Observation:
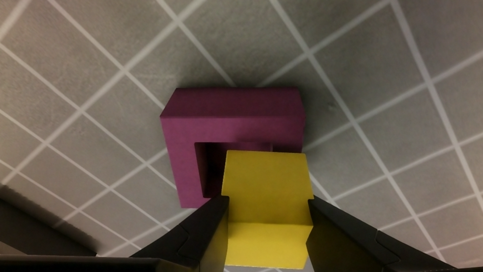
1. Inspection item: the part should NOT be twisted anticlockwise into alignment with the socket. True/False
False

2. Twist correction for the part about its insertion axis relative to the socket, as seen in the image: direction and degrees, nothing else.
counterclockwise 3°

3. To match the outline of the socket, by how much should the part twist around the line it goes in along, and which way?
Anticlockwise, 3°.

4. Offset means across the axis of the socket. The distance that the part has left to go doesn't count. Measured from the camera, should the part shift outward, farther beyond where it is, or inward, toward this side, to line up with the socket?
Outward

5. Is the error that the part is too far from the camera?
No

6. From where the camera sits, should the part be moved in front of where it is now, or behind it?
behind

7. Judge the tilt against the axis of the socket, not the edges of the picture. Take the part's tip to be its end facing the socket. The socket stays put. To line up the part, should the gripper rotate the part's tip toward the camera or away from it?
Rotate the tip 6° away from the camera.

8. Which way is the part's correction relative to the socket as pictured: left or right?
Left

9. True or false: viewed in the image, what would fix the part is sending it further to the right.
False

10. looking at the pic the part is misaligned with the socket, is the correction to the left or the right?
to the left
